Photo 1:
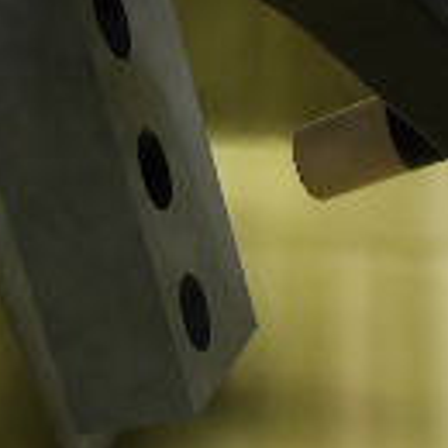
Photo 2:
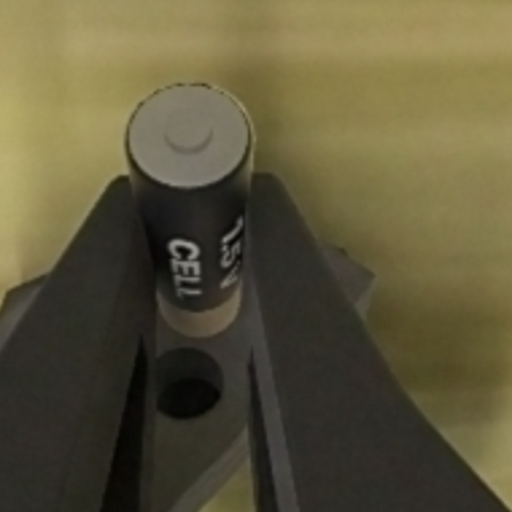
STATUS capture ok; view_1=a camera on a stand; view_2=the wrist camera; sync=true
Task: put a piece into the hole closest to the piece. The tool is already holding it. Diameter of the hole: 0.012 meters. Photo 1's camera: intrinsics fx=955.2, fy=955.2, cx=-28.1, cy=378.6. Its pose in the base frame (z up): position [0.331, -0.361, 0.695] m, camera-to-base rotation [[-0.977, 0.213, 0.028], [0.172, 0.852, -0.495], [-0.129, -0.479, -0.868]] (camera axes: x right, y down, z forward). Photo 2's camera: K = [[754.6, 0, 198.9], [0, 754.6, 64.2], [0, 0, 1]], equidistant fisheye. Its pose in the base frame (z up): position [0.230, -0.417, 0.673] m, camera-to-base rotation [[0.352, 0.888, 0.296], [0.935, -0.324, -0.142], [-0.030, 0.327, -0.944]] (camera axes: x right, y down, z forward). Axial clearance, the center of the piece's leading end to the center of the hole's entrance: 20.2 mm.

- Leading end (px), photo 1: (308, 165)
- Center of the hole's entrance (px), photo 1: (155, 169)
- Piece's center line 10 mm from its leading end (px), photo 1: (384, 137)
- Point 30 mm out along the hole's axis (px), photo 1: (378, 104)
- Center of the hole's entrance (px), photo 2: (184, 382)
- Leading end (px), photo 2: (199, 300)
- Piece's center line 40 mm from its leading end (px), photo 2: (189, 154)
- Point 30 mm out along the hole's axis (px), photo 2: (164, 290)
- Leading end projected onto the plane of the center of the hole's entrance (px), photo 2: (207, 360)
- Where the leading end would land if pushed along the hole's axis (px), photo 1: (164, 204)
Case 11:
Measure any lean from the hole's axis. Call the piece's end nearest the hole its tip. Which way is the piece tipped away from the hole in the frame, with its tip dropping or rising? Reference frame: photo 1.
dropping
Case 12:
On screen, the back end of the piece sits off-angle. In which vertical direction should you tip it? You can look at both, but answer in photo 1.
Down
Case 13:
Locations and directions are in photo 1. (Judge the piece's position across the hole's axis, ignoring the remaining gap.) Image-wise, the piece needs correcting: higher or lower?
Higher
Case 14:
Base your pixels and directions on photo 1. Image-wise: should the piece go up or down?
Up
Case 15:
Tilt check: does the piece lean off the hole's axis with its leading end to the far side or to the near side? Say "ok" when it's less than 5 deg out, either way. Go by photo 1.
Far side
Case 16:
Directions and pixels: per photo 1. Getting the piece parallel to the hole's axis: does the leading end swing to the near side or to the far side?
Near side
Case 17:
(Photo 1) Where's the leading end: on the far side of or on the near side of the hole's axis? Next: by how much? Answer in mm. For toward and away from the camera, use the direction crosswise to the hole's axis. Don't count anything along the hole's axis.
Far side, 0.4 mm
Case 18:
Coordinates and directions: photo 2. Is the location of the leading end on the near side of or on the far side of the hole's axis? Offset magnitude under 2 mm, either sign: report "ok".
Far side
